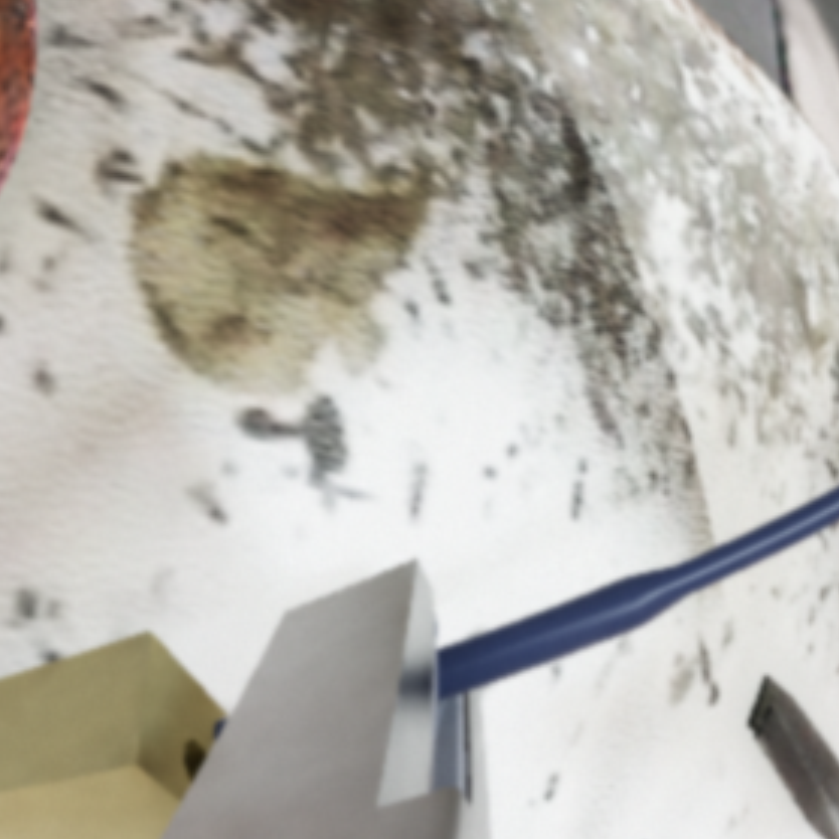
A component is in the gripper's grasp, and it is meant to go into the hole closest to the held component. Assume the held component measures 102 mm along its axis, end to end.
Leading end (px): (225,739)
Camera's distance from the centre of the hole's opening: 8.9 cm
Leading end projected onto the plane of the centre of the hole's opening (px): (184,750)
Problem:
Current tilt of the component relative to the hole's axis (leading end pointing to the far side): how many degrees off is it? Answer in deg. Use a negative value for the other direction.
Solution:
+7
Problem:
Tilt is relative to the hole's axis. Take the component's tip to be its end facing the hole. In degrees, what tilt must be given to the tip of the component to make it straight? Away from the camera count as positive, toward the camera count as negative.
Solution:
-7°
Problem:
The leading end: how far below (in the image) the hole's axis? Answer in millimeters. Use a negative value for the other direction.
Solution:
-2.1
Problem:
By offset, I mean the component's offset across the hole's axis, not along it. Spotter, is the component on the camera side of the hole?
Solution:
Yes
